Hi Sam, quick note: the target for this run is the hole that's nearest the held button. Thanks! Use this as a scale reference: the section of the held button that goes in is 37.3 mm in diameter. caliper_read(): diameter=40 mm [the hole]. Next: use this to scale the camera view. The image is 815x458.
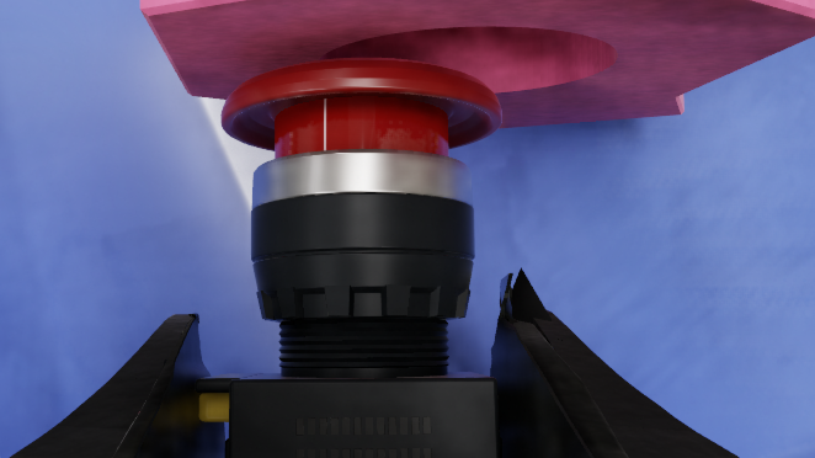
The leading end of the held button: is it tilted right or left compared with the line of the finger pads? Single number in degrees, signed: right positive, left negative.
-1

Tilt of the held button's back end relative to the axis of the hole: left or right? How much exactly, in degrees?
right, 1°

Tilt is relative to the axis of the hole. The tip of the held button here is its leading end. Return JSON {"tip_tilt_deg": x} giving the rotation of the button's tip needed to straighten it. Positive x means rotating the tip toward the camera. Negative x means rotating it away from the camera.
{"tip_tilt_deg": 5}

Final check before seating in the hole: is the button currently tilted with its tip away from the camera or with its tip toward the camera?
It is tilted with its tip 5° away from the camera.

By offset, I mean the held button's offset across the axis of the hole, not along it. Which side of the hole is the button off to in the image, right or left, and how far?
Left, 13.9 mm

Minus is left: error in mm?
-13.9 mm

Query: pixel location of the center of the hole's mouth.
(463, 66)

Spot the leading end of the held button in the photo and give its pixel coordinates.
(360, 84)

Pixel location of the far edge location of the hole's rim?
(456, 94)

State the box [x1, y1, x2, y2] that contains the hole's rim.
[315, 26, 617, 95]

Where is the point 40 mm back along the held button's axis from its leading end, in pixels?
(364, 387)

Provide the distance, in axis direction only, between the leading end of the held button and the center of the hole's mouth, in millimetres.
2.3 mm

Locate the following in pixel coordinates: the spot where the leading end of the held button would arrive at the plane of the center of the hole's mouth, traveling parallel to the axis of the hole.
(360, 67)

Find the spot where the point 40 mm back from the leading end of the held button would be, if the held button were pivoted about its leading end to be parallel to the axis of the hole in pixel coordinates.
(363, 384)
